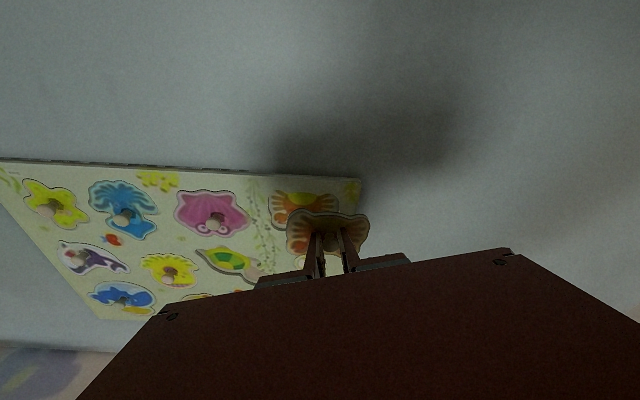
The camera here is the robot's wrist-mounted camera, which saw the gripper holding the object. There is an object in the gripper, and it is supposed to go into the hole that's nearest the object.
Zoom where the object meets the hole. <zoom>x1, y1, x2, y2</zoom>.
<zoom>200, 130, 400, 330</zoom>
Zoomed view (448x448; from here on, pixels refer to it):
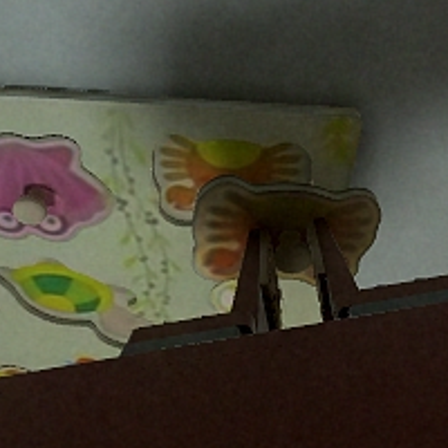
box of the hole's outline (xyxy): [151, 134, 312, 232]
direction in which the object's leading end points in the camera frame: [-0.08, -0.61, 0.79]
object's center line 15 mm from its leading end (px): (287, 267)
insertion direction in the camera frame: [0.02, -0.60, 0.80]
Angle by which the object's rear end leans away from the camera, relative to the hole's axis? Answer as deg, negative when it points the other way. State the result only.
1
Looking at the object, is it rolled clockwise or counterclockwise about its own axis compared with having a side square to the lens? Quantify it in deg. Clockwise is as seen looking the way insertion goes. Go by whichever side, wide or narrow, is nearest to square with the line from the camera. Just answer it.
clockwise, 17°
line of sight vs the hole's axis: 40°
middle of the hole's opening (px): (231, 187)
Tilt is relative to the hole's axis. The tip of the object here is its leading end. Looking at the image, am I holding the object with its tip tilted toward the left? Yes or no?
Yes
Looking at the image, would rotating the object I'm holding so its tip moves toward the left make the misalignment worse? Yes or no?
Yes
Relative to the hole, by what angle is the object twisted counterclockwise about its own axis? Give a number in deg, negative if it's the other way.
-6
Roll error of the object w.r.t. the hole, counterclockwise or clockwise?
clockwise
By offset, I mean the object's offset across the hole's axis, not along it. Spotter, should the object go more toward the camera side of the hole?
No
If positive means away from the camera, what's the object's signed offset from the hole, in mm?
-7.9 mm
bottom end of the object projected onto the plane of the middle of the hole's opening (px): (282, 173)
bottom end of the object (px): (282, 232)
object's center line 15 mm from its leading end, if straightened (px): (283, 266)
